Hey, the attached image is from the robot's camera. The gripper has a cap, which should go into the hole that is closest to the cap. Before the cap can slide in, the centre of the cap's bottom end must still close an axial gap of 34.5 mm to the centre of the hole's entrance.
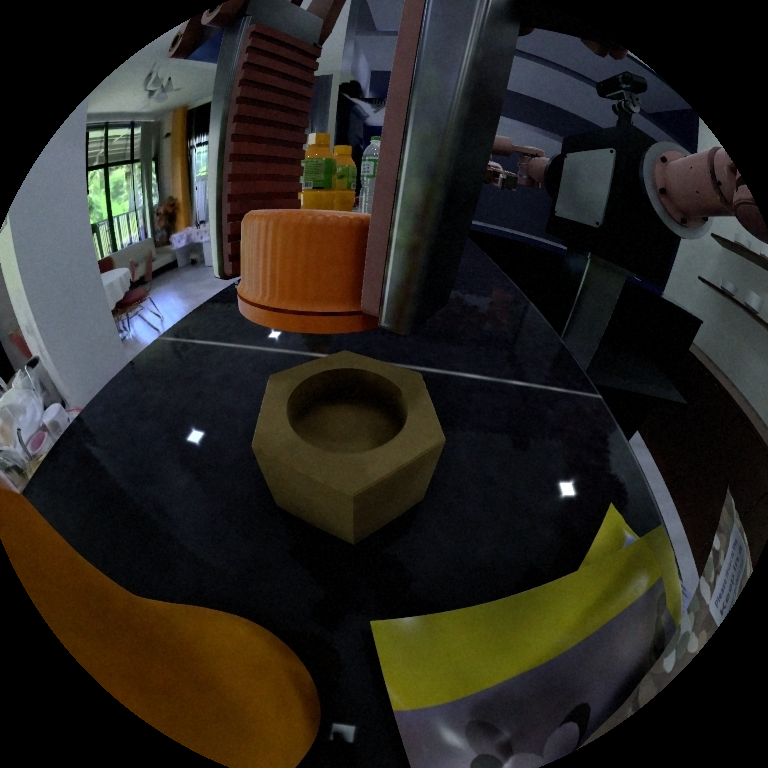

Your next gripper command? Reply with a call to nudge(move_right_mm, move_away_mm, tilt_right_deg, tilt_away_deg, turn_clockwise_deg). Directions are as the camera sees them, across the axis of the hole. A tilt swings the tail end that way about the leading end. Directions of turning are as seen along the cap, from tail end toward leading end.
nudge(6.0, 6.8, -4, -4, 0)
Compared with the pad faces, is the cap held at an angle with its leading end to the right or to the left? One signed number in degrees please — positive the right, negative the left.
0
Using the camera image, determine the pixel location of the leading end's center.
(320, 299)
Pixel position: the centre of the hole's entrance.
(347, 404)
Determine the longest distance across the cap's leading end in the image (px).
162
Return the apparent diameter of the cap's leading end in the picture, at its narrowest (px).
54
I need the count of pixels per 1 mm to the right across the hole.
3.5
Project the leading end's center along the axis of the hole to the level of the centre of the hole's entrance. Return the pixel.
(326, 421)
